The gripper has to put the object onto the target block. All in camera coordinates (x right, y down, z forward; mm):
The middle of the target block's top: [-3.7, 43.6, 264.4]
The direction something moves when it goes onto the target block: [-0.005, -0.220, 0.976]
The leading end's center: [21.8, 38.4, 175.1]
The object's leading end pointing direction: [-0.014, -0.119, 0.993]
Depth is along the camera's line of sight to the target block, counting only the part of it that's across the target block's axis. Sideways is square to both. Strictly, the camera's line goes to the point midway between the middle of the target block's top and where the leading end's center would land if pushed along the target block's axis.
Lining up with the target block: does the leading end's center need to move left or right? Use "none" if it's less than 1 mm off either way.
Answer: Left
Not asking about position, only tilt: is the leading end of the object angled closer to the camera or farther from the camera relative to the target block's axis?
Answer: Farther
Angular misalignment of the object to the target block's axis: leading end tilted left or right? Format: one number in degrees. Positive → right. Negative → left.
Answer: -1.2
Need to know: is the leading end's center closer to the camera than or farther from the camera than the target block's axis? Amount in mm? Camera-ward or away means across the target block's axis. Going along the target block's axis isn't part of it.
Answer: Closer, 22 mm
